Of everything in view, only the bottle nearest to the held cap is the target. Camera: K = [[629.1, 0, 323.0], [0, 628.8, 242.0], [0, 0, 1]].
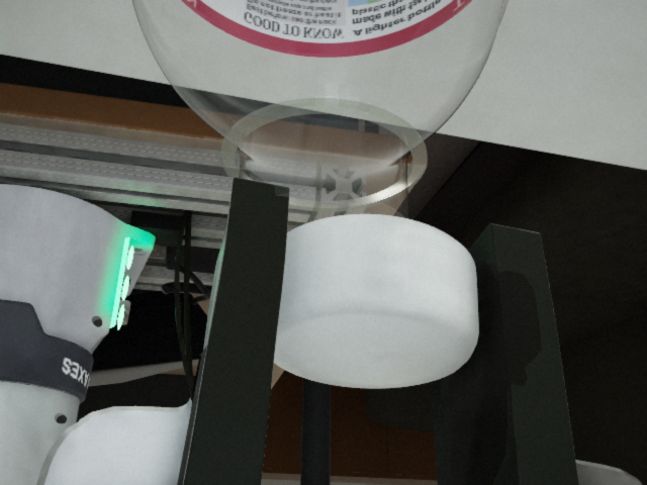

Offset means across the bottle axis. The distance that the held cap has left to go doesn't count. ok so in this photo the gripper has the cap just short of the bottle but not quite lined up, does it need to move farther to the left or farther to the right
farther to the left
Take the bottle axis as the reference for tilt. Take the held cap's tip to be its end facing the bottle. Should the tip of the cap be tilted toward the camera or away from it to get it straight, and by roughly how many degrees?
Toward the camera, 8°
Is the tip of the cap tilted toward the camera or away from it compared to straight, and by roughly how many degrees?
Away from the camera, 8°
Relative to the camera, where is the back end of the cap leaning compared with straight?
Toward the camera
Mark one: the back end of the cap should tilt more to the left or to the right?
right
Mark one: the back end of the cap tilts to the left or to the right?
left
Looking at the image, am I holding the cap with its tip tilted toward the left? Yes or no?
No
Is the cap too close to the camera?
No.
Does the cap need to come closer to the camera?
Yes.
